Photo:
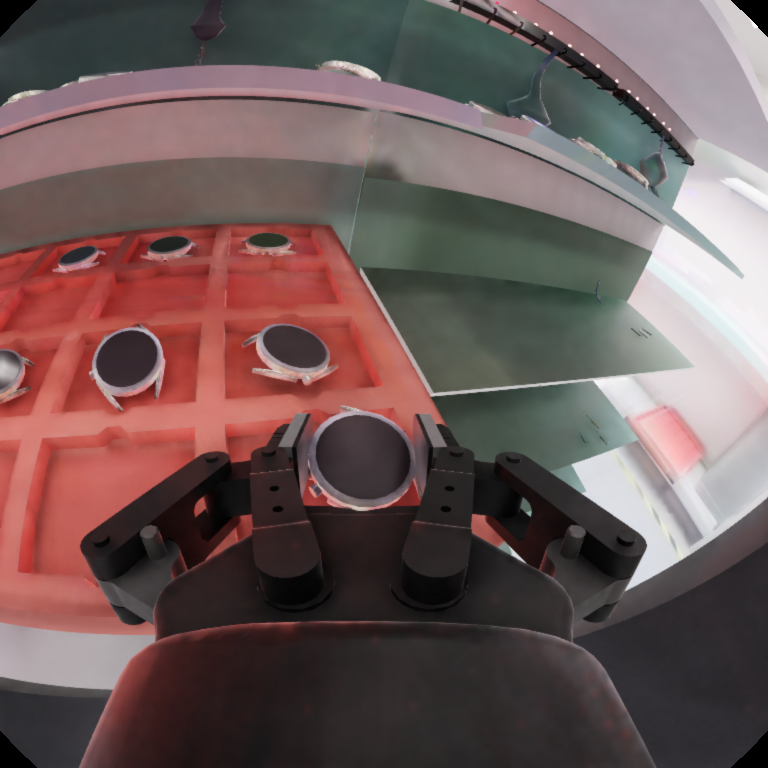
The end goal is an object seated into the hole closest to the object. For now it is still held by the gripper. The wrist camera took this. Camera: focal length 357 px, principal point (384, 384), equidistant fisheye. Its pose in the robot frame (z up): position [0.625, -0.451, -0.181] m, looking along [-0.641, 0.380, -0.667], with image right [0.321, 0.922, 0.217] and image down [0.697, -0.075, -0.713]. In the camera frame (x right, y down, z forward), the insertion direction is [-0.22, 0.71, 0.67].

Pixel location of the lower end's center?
(359, 465)

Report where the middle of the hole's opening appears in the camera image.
(329, 476)

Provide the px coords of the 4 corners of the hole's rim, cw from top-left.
(223, 417), (391, 401), (452, 533), (241, 578)

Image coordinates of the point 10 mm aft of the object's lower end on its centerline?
(363, 455)

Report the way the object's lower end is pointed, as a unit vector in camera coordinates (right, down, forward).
[-0.22, 0.63, 0.74]

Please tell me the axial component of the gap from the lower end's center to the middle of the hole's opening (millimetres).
10

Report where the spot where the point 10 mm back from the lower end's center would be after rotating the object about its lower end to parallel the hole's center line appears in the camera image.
(363, 452)

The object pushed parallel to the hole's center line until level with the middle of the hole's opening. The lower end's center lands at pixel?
(356, 476)

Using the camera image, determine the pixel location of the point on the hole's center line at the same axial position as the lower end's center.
(331, 464)

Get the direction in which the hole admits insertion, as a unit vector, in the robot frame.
[0.00, 0.00, -1.00]

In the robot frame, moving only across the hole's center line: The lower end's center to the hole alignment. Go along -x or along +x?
-x

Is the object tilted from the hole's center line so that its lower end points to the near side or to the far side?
far side

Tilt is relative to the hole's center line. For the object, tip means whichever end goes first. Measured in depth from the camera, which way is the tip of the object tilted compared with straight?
Away from the camera

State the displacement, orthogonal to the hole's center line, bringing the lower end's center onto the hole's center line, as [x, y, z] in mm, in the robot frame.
[-2.6, -12.3, 0.0]

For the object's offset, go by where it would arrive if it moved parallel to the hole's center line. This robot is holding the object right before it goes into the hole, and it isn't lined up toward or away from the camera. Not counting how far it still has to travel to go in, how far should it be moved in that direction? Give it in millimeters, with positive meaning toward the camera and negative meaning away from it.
+3 mm

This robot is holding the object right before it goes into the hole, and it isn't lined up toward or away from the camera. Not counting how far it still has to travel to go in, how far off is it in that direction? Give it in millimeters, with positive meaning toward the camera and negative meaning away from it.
-3 mm

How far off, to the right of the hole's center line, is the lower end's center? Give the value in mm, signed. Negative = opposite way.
12

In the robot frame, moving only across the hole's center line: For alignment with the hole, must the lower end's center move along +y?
no
